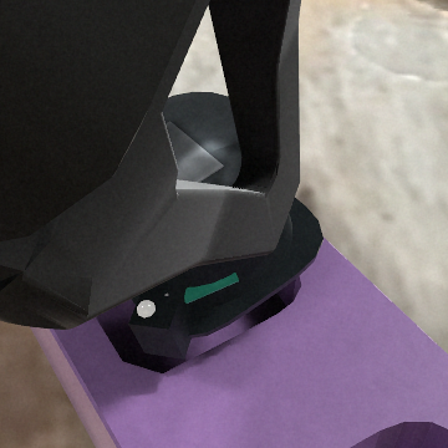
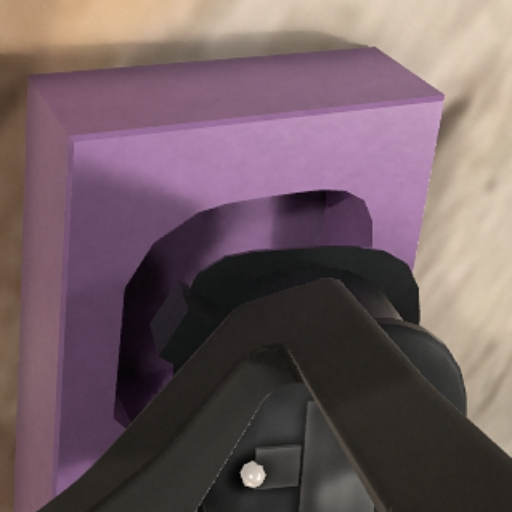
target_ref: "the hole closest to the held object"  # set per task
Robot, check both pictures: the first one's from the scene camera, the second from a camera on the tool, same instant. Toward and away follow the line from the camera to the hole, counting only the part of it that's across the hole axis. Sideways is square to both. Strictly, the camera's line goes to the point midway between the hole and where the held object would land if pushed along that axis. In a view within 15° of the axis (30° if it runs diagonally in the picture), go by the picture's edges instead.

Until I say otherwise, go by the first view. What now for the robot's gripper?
Swing the held object's rear end 16° right, pivoting on its leading end. Move the held object 4 mm left and 2 mm farther from the camera. Then push it straight in.
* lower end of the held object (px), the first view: (198, 247)
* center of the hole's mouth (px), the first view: (179, 266)
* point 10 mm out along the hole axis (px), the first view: (178, 230)
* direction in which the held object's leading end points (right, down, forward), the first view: [0.35, 0.70, 0.63]
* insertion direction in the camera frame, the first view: [0.08, 0.73, 0.68]
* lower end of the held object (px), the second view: (282, 366)
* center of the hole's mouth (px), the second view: (249, 312)
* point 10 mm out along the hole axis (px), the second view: (281, 355)
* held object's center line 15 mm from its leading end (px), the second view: (312, 430)
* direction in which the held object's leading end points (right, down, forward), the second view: [-0.23, -0.23, 0.95]
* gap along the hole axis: 8 mm
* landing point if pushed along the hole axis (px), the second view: (257, 333)
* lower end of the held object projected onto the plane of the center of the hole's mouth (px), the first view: (197, 275)
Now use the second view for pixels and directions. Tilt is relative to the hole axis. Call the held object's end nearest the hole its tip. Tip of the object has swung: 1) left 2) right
2
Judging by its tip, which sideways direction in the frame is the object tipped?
Right
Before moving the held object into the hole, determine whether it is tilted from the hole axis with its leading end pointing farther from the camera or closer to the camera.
farther
